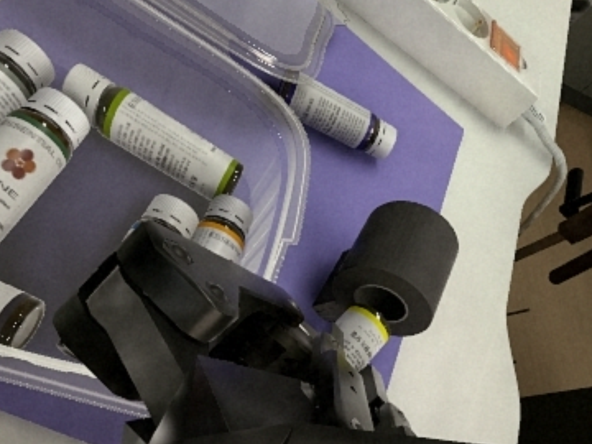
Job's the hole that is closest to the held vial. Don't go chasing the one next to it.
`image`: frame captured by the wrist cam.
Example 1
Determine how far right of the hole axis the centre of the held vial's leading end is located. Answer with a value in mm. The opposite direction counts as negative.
-0.6
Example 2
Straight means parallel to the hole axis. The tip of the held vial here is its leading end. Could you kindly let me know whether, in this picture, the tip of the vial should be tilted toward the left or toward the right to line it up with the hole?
The tip should be tilted toward the left.
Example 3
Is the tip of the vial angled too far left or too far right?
Too far right
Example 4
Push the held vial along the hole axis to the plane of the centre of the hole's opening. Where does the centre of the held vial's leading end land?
(377,307)
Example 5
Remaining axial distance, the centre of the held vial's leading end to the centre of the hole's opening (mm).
8.1 mm
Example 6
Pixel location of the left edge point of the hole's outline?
(356,293)
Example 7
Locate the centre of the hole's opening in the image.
(380,304)
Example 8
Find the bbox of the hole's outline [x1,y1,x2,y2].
[356, 286, 405, 321]
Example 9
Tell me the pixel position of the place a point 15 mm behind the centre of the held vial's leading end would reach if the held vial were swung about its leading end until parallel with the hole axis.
(359,345)
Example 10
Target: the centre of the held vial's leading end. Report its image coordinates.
(371,320)
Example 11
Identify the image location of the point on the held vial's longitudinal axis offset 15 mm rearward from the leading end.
(352,341)
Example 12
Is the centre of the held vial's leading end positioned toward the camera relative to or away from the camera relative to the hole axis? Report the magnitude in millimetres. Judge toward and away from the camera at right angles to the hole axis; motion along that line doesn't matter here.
away, 3.6 mm
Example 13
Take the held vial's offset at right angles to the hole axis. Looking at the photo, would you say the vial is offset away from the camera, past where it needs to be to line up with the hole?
Yes
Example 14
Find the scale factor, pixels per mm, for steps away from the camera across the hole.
1.2
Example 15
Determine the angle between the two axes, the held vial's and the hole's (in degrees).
15°
